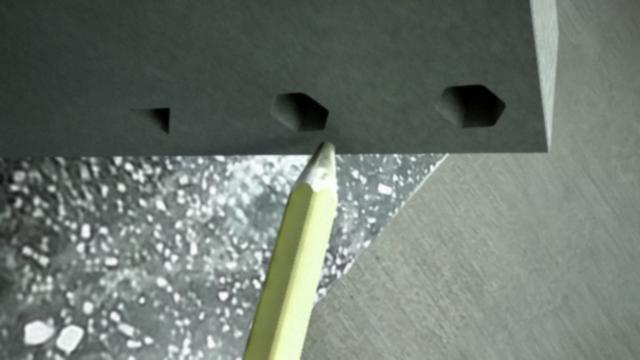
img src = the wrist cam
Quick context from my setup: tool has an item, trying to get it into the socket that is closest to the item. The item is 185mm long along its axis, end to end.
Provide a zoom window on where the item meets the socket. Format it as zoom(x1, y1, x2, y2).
zoom(210, 60, 470, 320)
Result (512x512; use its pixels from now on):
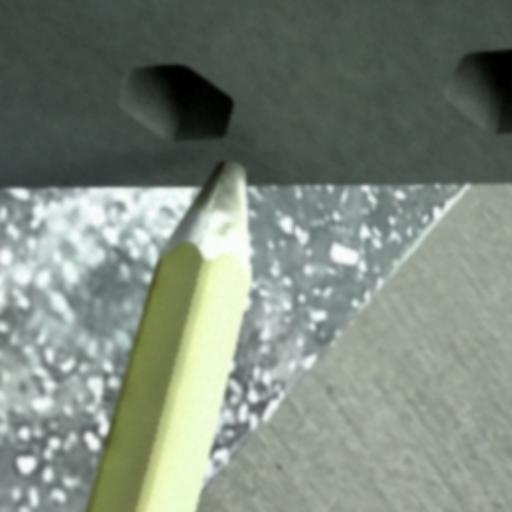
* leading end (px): (231, 165)
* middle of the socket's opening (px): (175, 104)
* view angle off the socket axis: 53°
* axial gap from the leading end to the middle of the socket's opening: 0.0024 m
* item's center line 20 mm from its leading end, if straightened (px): (172, 376)
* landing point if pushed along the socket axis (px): (238, 142)

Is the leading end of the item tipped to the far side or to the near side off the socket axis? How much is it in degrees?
near side, 1°

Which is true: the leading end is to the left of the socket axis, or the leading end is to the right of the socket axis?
right

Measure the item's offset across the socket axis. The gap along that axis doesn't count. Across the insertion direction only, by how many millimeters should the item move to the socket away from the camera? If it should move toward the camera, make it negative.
-2.6 mm

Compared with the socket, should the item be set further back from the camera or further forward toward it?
Further forward

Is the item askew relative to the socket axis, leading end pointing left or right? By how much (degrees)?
left, 1°

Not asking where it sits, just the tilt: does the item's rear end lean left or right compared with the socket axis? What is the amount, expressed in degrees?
right, 1°
